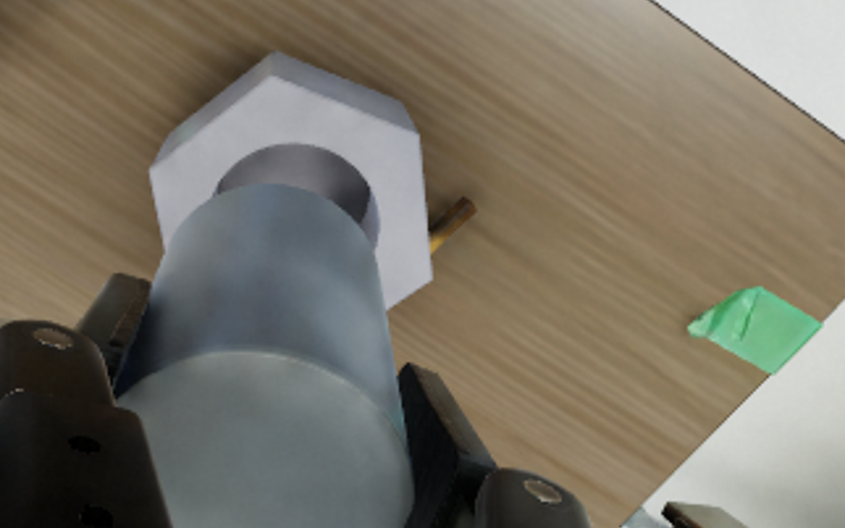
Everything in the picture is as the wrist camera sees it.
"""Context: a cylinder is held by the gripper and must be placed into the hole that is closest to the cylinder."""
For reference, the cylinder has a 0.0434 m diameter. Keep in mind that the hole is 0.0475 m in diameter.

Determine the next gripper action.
Move the cylinder 4.8 mm right and 11.7 mm farther from the camera. Then slide it straight in.

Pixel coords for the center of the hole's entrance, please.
[292, 226]

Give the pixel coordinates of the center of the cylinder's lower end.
[269, 286]

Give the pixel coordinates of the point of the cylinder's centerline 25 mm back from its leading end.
[262, 351]

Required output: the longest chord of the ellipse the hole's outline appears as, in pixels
173

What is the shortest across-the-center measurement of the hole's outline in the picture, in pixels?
161

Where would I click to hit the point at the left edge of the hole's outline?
[206, 223]

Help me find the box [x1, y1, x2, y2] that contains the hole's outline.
[206, 143, 379, 304]

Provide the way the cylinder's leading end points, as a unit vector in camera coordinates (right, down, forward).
[0.05, -0.35, 0.93]

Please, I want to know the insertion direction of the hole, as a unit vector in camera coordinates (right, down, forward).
[0.03, -0.33, 0.94]

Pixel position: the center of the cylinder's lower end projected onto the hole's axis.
[291, 340]

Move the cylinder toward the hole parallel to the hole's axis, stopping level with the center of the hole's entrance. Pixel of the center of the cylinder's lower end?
[276, 185]
